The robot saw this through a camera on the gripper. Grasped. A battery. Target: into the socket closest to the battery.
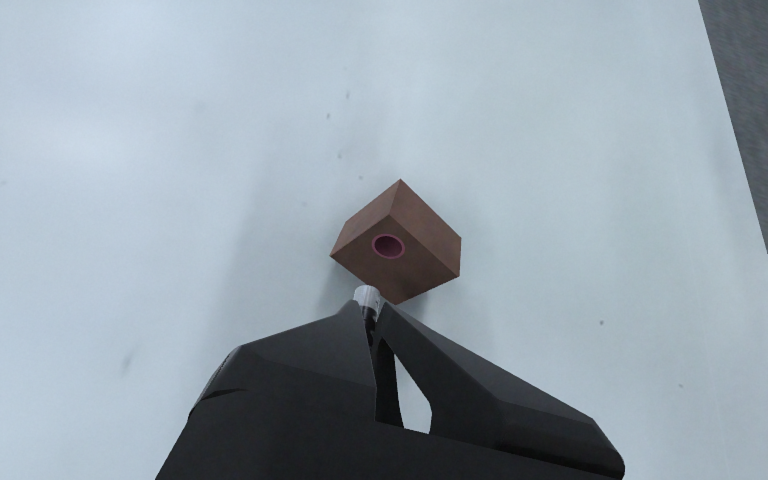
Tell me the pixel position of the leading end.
(368, 291)
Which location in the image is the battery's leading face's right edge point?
(380, 293)
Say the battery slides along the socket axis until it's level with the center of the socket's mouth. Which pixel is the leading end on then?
(379, 254)
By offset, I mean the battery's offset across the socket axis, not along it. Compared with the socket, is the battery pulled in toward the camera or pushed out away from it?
Pushed out
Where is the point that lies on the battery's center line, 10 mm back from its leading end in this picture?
(364, 312)
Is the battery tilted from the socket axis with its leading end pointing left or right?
Left
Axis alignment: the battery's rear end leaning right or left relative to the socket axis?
Right
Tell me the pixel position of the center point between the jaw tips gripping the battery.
(365, 316)
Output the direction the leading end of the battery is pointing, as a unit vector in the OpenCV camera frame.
[0.11, -0.69, 0.72]
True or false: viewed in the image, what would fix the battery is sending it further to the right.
True
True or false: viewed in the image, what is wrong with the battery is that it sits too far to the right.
False
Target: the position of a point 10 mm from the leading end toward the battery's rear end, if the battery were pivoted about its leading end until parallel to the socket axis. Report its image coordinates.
(361, 311)
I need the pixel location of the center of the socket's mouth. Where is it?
(388, 246)
